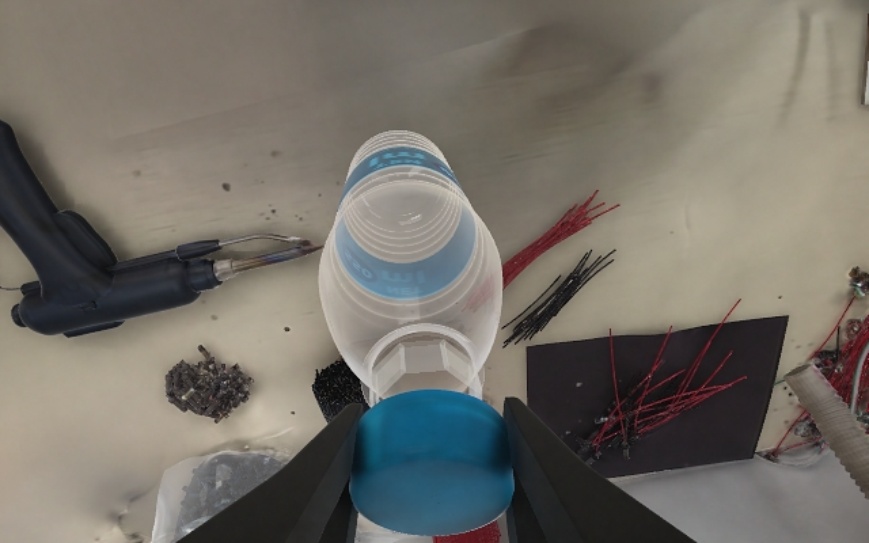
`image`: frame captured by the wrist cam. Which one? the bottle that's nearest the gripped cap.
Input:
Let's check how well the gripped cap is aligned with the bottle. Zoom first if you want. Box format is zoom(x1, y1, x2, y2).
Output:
zoom(290, 283, 550, 543)
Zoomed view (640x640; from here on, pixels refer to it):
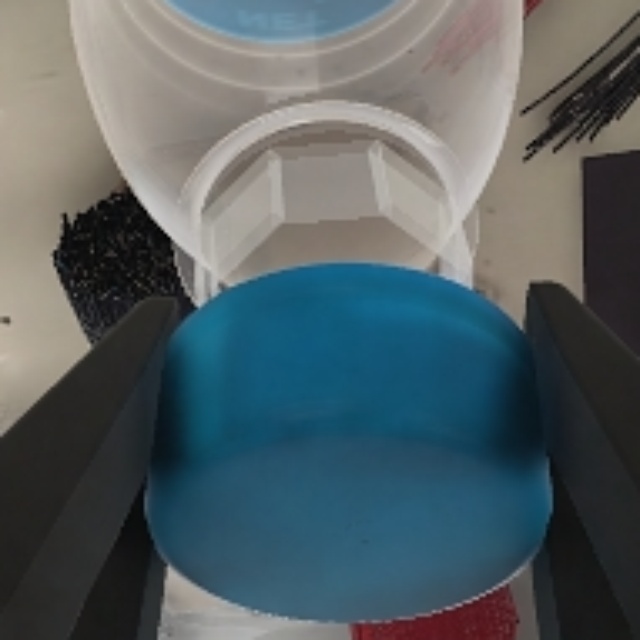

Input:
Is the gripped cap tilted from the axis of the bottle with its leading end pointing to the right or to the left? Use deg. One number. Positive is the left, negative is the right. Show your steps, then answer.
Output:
Leading end at x=348, y=378
10 mm back along its center line: x=348, y=486
If it were straight, that would be at x=359, y=466
The difference has a component of 12.9 px to the left
At about 12.43 px/mm, that's 12.9 / 12.43 = 1.0 mm
Its tail end leans asin(1.0 / 10) = 6° that way, so its leading end points to the right
Final answer: -6

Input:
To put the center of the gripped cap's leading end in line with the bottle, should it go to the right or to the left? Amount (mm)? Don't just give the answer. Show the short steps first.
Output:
Leading end at x=348, y=378, bottle at x=337, y=321
Gap along the axis ≈ 6.8 mm
Pushed straight on, it lands at x=341, y=326
Its miss has a component of 3.9 px to the right
Scale that way ≈ 10.84 px/mm
Offset = 3.9 / 10.84 = 0.4 mm
Final answer: 0.4 mm left

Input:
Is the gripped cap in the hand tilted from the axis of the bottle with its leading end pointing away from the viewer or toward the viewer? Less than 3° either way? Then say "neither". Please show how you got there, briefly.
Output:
Leading end at x=348, y=378
10 mm back along its center line: x=348, y=486
If it were straight, that would be at x=359, y=466
The difference has a component of 20.7 px away from the viewer
At about 9.13 px/mm, that's 20.7 / 9.13 = 2.3 mm
Its tail end leans asin(2.3 / 10) = 13° that way, so its leading end points toward the viewer
Final answer: toward

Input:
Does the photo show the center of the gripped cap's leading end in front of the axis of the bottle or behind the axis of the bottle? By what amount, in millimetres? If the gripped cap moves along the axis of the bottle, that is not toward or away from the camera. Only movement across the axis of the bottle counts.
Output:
0.7 mm behind
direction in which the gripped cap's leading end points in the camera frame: [-0.01, -0.61, 0.79]
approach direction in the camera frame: [-0.09, -0.41, 0.91]
